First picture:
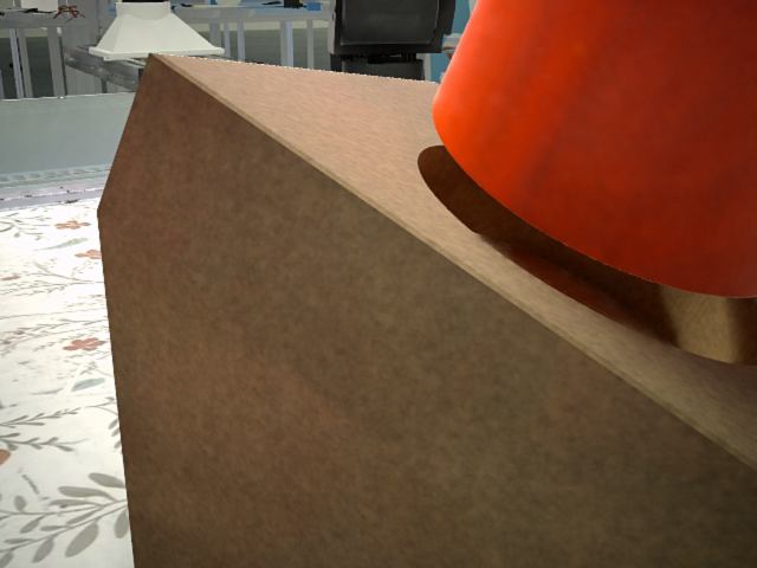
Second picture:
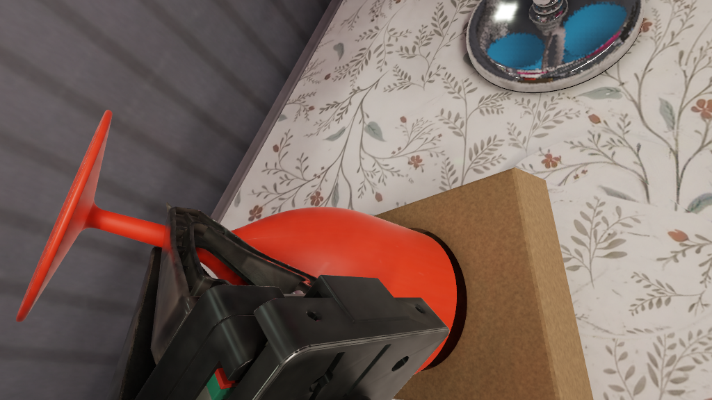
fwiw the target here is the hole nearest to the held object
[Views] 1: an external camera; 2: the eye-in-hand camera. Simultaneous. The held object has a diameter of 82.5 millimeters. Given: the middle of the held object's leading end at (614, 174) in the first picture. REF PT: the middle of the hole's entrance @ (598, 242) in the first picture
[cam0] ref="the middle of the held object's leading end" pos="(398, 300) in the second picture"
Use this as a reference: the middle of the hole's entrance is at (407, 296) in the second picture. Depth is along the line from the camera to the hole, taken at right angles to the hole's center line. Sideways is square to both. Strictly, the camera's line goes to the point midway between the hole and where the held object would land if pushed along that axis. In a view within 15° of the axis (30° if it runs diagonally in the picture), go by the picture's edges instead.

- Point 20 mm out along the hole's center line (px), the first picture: (647, 159)
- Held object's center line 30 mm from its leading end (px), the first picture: (685, 43)
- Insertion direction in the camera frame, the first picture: [-0.41, 0.83, 0.39]
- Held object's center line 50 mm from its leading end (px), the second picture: (330, 282)
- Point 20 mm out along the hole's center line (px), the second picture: (384, 296)
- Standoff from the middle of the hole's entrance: 13.4 mm
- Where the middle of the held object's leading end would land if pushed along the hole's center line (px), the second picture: (414, 300)
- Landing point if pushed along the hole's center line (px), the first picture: (582, 228)
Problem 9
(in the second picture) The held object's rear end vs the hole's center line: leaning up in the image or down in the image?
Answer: Up
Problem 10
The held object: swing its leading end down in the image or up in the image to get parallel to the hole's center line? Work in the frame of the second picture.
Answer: Up
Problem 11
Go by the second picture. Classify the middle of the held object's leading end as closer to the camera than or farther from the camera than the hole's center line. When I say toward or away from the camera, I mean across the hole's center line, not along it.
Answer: Closer
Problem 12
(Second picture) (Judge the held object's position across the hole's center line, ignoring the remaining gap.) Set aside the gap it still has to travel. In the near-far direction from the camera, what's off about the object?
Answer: It's too near the camera.
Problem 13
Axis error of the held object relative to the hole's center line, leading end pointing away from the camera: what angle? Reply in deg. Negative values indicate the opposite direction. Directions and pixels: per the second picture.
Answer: -2
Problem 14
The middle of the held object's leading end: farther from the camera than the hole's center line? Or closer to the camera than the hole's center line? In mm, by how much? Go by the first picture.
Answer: Farther, 4.0 mm
